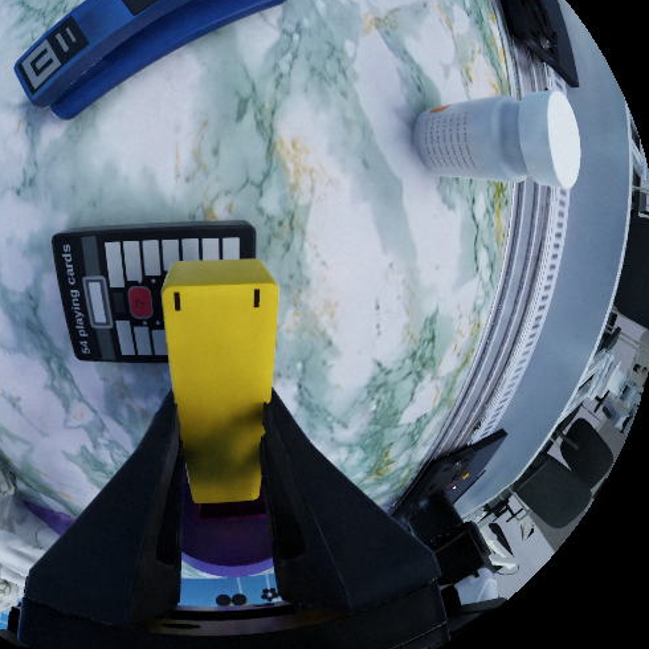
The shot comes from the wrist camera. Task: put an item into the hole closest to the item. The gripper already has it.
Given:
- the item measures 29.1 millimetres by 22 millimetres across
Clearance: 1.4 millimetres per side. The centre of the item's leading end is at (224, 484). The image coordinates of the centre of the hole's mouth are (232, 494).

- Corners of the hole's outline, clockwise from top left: (198, 476), (262, 472), (270, 513), (198, 518)
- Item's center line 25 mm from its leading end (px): (223, 454)
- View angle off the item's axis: 31 degrees
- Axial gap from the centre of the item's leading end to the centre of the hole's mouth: 6.1 mm
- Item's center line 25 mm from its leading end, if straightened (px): (223, 453)
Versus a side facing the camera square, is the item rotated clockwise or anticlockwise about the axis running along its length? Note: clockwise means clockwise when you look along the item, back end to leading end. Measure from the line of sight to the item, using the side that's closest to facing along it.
Anticlockwise
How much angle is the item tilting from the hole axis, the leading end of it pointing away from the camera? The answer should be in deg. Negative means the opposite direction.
1
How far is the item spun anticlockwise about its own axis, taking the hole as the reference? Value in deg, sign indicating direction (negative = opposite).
1
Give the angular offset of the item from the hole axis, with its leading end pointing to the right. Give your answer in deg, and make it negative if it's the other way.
0
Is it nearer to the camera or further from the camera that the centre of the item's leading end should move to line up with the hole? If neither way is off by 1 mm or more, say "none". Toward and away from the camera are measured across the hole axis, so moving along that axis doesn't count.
Nearer
